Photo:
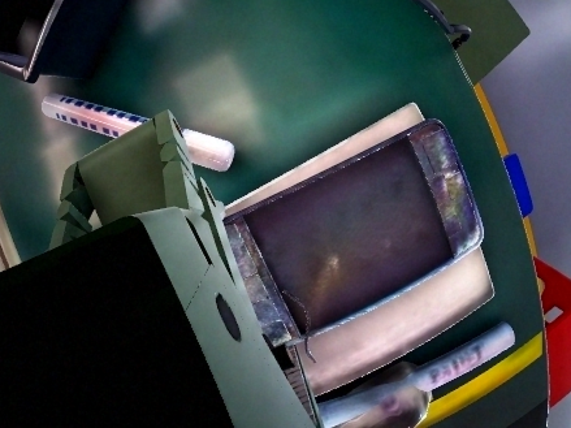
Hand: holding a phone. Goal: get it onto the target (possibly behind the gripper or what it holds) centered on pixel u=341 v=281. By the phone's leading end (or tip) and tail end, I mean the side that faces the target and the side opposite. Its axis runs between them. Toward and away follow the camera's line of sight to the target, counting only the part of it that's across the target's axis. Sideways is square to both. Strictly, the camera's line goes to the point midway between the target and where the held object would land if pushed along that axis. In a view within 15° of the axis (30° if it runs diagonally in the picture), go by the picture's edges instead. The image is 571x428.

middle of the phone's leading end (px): (326,252)
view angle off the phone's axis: 15.8°
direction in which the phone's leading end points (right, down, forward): [0.08, 0.00, 1.00]
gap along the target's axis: 6 mm
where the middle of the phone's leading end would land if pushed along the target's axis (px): (325,249)
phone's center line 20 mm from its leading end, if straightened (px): (331,263)

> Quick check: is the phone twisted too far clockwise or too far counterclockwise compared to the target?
clockwise

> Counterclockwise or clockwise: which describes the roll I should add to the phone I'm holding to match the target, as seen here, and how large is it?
Counterclockwise, 3.5°.

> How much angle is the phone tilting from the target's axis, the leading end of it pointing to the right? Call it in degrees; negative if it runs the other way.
-2.6

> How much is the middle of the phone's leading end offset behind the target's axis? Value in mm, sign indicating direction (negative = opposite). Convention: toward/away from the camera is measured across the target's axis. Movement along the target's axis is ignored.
-20

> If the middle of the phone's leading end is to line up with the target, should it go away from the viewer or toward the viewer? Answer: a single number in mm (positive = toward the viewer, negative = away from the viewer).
-20
